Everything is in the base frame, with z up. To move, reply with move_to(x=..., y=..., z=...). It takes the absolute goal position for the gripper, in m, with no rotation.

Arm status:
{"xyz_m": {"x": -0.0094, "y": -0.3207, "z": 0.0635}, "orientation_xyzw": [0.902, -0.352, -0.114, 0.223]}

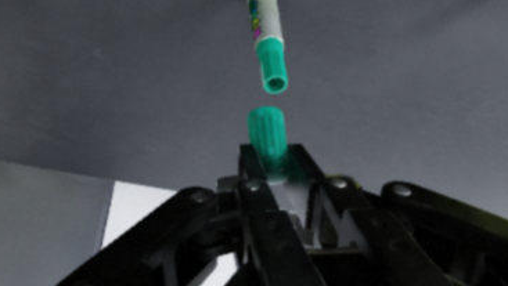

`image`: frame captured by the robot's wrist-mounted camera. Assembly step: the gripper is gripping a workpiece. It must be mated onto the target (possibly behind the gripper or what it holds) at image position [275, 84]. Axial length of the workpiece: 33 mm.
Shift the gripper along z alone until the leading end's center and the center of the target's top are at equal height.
move_to(x=-0.0094, y=-0.3207, z=0.0375)
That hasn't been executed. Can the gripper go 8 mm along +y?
move_to(x=-0.0094, y=-0.3127, z=0.0635)
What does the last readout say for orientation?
[0.902, -0.352, -0.114, 0.223]
